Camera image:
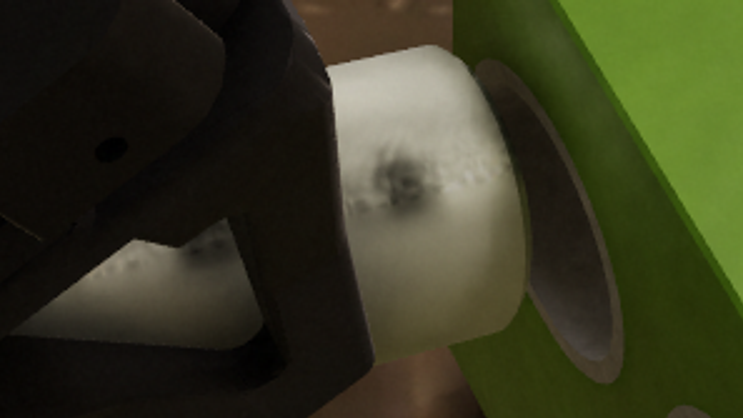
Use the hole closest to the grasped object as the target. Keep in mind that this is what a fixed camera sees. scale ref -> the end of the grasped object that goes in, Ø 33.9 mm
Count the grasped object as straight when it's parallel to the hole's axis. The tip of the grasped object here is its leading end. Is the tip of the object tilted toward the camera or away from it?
away
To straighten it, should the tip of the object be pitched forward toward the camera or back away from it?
The tip should be pitched forward toward the camera.
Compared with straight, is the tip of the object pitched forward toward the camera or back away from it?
The tip is pitched back away from the camera.
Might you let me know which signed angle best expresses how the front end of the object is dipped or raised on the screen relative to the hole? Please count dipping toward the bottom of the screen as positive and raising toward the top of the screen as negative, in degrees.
+6°
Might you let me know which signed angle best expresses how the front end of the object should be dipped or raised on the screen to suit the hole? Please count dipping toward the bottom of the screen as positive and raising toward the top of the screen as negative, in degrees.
-6°
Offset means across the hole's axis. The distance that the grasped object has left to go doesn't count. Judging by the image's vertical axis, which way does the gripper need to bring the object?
Down
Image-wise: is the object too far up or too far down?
Too far up
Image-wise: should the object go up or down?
Down
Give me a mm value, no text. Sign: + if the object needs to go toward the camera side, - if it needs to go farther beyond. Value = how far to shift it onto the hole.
-2
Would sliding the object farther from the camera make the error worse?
No
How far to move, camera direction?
2 mm away from the camera.
